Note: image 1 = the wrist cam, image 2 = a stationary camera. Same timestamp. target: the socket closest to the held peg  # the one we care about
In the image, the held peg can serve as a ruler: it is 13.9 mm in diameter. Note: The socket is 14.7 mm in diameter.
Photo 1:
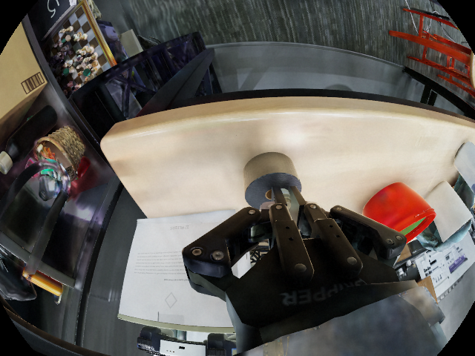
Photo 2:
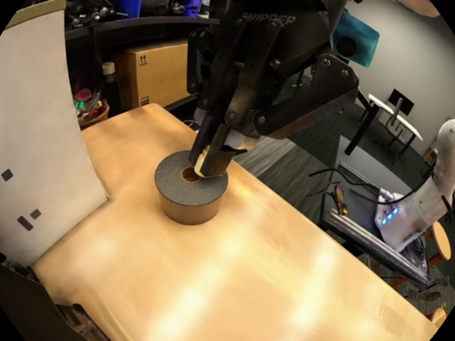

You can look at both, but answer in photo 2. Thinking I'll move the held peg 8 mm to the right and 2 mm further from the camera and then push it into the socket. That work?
No. That move goes the wrong way. Swing the held peg's rear end 14° to the left and 18° nearer to the camera, pivoting on its leading end. Shift the held peg 8 mm to the left and 2 mm further from the camera. Then slide it straight in.
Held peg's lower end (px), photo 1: (282, 194)
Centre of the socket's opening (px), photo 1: (273, 194)
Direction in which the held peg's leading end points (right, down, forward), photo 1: [0.04, -0.38, 0.92]
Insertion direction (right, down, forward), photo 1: [-0.04, -0.70, 0.71]
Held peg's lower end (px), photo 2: (202, 172)
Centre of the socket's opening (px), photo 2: (191, 174)
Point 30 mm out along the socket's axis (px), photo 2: (193, 143)
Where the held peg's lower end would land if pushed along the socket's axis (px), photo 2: (202, 177)
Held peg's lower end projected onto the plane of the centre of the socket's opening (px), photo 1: (281, 190)
